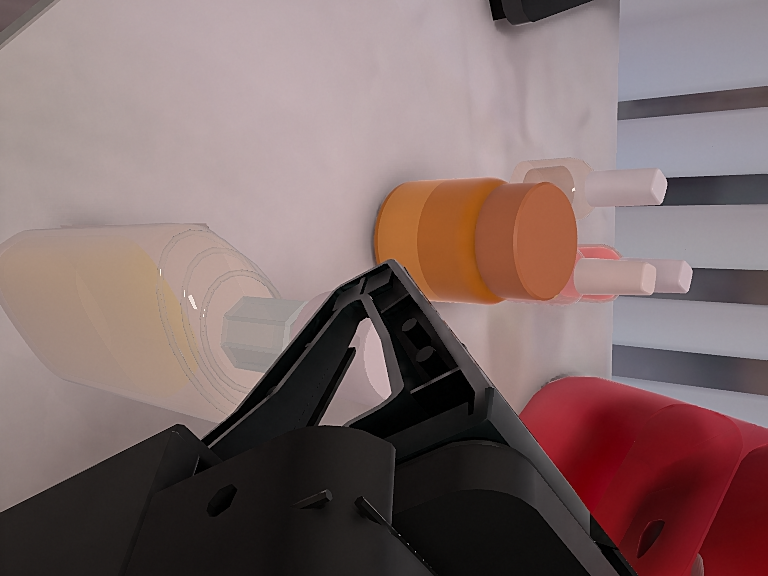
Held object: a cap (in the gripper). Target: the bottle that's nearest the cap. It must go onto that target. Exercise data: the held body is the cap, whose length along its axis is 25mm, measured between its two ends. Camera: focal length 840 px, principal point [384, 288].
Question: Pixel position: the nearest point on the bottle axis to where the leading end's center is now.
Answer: [326, 342]
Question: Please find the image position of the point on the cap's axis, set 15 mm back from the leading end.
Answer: [380, 348]
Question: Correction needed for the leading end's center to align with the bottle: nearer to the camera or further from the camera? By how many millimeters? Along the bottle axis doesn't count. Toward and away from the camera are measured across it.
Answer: Nearer, 2.5 mm
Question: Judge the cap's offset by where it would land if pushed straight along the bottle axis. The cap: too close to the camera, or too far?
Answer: Too far
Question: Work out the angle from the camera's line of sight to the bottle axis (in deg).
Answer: 43 degrees
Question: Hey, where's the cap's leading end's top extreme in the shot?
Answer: [342, 290]
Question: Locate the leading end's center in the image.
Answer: [335, 342]
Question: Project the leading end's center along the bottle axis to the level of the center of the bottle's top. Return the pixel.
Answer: [321, 340]
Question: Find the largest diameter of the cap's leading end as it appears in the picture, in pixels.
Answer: 105 px
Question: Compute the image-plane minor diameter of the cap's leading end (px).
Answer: 86 px
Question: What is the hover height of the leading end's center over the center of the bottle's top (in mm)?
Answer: 4.2 mm
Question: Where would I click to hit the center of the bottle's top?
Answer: [312, 340]
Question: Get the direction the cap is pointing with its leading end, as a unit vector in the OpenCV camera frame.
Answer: [-0.61, -0.02, 0.80]
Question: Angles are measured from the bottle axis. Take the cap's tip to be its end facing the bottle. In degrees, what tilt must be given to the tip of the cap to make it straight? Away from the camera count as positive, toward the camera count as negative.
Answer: -10°
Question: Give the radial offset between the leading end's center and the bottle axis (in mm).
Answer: 2.5 mm
